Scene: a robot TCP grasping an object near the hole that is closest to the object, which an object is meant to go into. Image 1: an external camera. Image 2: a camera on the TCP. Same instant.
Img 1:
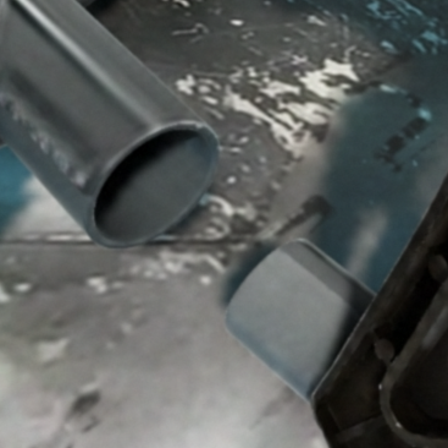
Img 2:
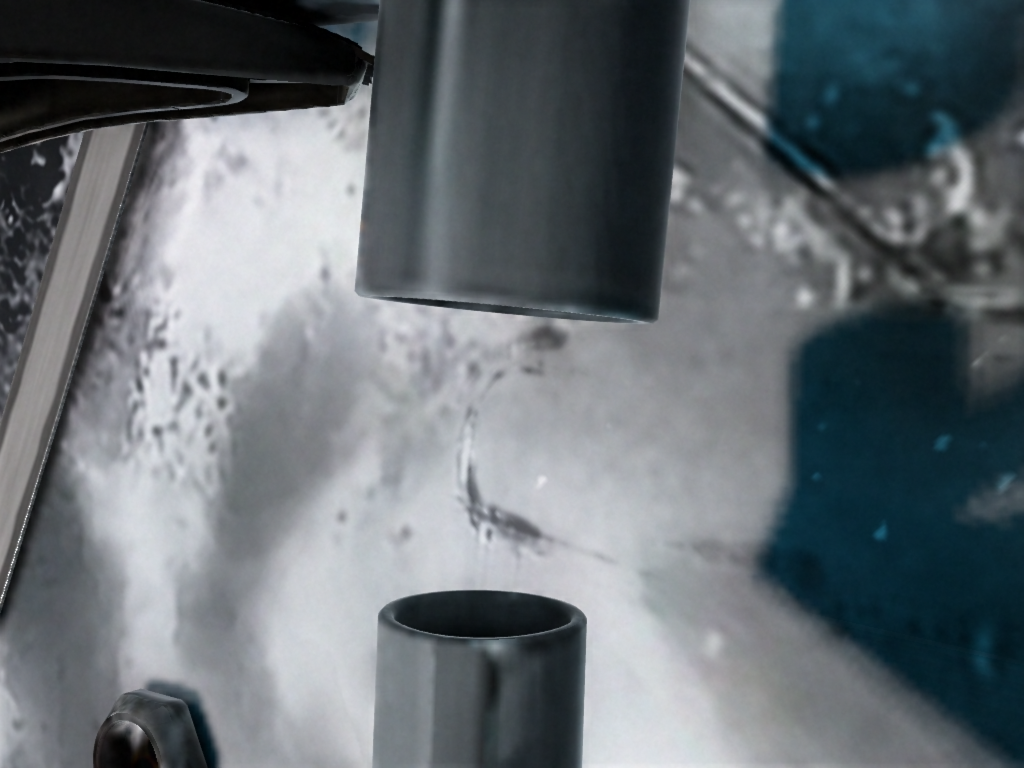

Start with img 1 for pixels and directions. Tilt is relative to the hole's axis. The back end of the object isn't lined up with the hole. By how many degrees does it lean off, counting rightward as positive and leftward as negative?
+5°

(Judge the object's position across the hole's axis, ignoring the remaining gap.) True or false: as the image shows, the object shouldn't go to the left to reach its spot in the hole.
False

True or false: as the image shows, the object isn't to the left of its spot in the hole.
True

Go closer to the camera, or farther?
Farther.
